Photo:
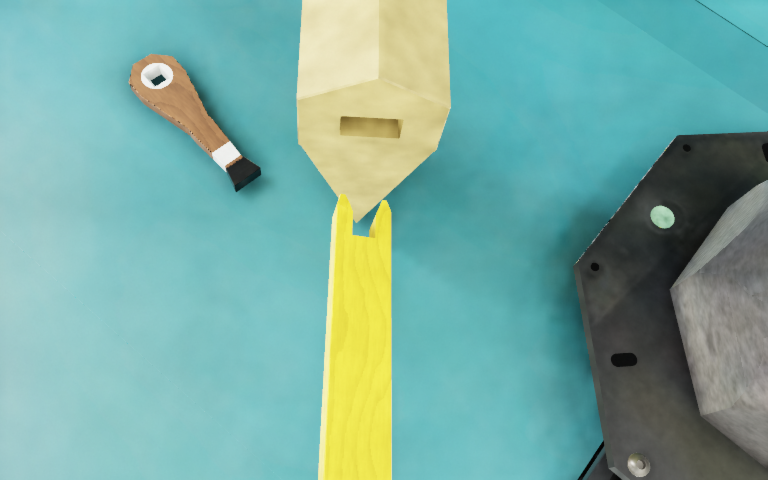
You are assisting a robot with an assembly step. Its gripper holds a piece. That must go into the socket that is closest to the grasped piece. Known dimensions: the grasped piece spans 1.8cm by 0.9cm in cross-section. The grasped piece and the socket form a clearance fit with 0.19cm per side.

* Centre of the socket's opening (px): (370, 127)
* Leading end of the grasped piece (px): (361, 202)
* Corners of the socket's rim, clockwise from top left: (340, 116), (403, 119), (399, 138), (339, 135)
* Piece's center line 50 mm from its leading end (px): (358, 339)
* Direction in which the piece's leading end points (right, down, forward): [0.00, -0.84, 0.55]
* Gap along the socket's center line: 3.03 cm
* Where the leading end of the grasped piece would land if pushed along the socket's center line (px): (363, 124)
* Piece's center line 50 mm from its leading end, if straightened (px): (359, 350)
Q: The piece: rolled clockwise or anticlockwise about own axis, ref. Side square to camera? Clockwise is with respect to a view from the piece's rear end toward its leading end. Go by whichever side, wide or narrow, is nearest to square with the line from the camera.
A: Clockwise
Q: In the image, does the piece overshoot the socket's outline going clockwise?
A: Yes.
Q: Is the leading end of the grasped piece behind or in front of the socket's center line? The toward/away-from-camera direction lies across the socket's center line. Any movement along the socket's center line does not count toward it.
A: In front
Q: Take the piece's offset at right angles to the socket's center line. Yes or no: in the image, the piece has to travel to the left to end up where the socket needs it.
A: No
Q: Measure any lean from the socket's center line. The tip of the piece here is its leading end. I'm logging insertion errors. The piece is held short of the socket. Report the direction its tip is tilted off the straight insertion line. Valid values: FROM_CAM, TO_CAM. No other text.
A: FROM_CAM
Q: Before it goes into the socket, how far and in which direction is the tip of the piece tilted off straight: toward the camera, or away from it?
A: 11° away from the camera
